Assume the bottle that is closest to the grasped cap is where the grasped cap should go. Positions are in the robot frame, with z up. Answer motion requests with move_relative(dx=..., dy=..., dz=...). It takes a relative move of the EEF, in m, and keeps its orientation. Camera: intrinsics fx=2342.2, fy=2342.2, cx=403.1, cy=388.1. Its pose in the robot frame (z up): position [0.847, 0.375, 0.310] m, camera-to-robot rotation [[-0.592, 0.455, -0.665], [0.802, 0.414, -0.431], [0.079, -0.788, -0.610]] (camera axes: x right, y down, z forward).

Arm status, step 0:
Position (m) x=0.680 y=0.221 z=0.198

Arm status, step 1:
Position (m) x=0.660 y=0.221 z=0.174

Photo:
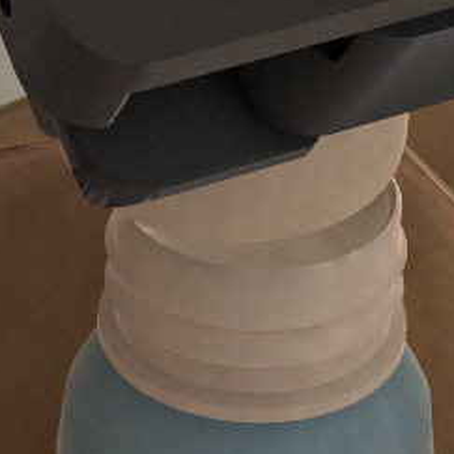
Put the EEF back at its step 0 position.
move_relative(dx=0.020, dy=0.000, dz=0.024)
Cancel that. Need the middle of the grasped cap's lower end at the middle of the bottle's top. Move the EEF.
move_relative(dx=-0.003, dy=0.002, dz=-0.009)
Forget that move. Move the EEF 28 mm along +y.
move_relative(dx=0.000, dy=0.028, dz=0.000)
